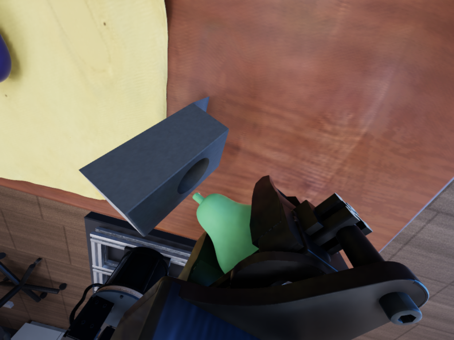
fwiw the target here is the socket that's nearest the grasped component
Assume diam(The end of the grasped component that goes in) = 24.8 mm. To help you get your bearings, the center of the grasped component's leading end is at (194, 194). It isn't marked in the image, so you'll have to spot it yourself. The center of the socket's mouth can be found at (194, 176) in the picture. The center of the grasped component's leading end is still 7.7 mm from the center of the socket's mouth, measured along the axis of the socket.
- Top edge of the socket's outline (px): (208, 159)
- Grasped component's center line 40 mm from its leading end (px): (249, 240)
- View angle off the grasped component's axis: 76°
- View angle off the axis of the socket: 72°
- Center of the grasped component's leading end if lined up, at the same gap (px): (203, 184)
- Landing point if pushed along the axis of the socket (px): (184, 186)
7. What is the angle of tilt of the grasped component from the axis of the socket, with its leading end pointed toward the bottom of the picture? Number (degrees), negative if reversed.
0
